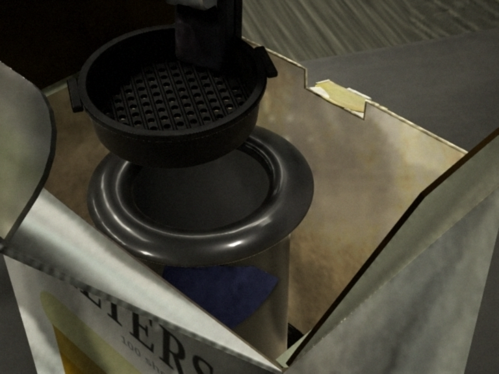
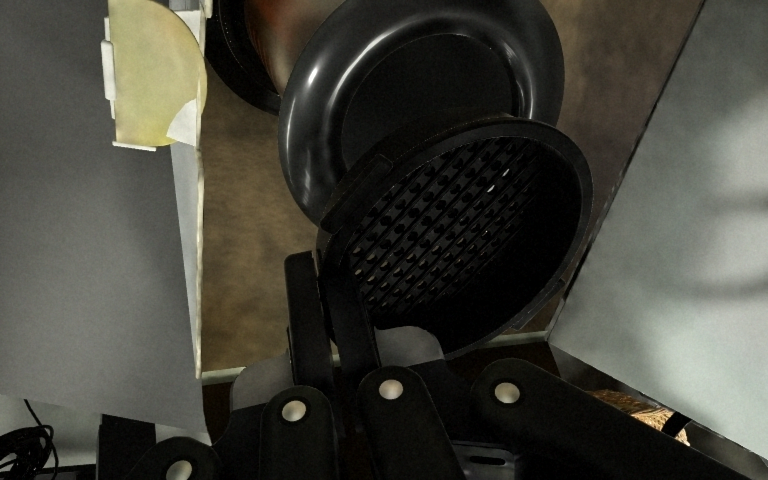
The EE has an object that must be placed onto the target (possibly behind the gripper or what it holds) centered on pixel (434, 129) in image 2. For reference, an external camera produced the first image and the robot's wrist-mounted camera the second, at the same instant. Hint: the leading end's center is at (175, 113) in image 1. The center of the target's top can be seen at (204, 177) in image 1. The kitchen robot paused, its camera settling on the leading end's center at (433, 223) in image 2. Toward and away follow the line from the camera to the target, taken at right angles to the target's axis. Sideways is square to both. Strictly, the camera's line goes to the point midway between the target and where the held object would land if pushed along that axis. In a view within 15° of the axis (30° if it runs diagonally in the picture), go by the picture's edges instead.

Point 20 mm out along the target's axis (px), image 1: (201, 133)
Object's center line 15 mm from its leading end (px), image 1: (171, 78)
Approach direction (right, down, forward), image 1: [0.02, 0.76, 0.65]
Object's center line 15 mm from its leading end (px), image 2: (459, 258)
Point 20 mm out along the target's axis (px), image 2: (468, 164)
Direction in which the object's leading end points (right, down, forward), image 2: [-0.35, -0.57, 0.74]
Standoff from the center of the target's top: 18 mm
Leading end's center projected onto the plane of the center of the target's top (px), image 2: (407, 187)
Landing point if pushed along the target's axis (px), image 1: (178, 152)

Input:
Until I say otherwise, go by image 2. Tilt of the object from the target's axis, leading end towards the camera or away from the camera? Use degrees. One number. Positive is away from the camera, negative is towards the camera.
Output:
-1

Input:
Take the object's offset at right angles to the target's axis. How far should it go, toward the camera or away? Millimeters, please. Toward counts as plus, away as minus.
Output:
+9 mm

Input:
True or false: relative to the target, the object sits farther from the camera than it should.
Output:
True

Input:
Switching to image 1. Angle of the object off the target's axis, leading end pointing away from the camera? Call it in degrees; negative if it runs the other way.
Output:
0

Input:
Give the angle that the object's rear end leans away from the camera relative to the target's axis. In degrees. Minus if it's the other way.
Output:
0
